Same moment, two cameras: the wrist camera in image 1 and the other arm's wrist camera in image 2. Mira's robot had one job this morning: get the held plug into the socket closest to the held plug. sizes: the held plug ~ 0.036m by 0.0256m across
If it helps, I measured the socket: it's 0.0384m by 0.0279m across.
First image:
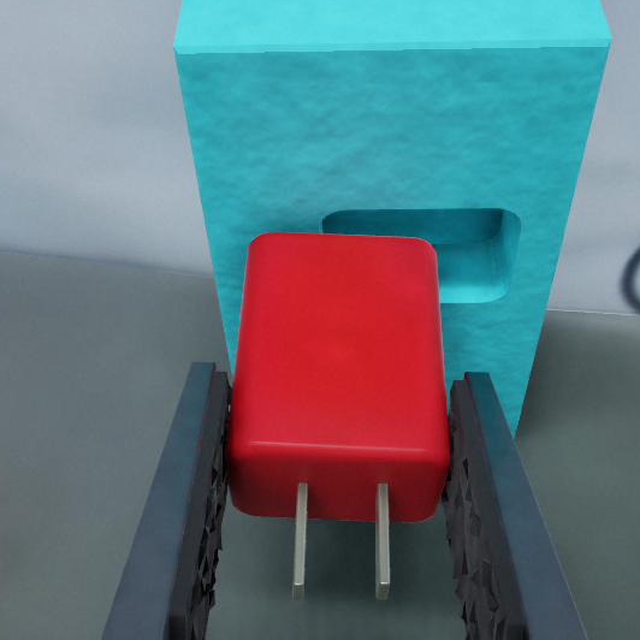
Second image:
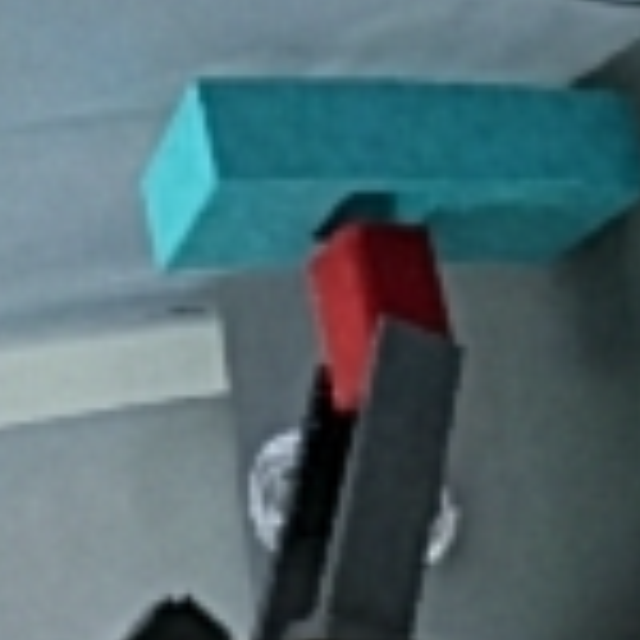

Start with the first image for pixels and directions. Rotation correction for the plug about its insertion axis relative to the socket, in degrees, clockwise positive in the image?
-3
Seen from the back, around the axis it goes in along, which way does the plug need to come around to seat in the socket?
Counterclockwise
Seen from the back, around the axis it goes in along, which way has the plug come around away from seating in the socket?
Clockwise
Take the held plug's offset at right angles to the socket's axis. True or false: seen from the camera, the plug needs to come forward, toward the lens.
True
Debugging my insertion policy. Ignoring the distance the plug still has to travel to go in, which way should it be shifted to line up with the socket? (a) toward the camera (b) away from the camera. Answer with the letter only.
a
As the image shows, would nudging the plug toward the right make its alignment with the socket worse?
No
